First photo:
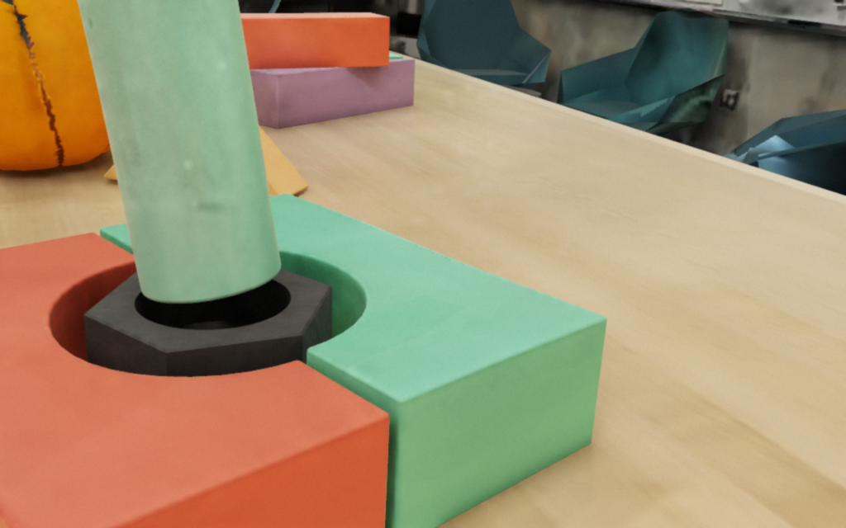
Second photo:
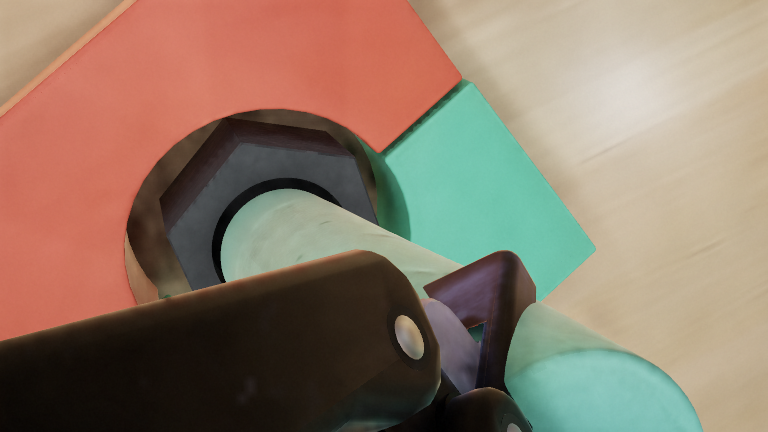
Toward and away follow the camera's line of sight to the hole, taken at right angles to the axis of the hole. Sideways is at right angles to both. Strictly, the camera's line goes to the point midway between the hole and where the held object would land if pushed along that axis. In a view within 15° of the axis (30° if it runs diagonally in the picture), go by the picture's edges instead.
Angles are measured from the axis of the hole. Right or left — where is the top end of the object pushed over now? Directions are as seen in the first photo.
It is pushed over to the left.

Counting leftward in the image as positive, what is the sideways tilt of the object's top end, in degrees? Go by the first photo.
8.0°

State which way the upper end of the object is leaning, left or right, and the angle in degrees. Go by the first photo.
Left, 8.0 degrees

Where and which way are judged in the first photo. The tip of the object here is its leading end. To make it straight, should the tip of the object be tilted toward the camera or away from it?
The tip should be tilted 3.7° away from the camera.
